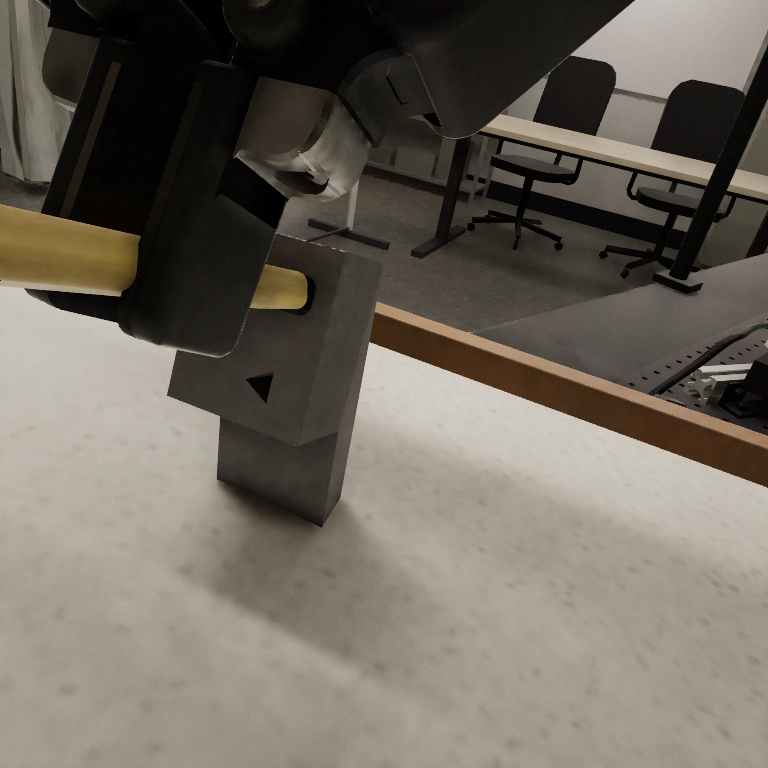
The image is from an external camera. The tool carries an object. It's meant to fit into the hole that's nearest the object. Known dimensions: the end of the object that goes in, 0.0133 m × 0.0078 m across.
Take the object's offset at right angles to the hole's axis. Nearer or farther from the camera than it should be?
nearer
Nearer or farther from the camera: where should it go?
farther
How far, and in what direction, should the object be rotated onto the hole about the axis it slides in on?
15 degrees clockwise
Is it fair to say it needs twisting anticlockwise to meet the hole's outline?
No
